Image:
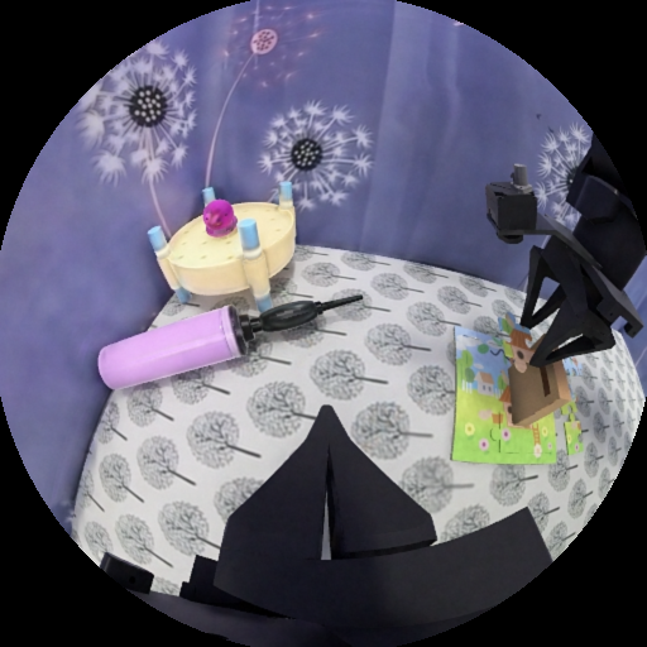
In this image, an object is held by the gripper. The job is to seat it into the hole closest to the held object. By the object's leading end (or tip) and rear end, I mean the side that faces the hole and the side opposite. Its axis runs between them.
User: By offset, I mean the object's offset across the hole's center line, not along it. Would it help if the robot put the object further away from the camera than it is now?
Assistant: No

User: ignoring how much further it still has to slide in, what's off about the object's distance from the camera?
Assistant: it's too far

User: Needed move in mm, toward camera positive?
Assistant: 15 mm

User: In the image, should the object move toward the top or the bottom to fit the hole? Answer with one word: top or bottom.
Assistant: bottom
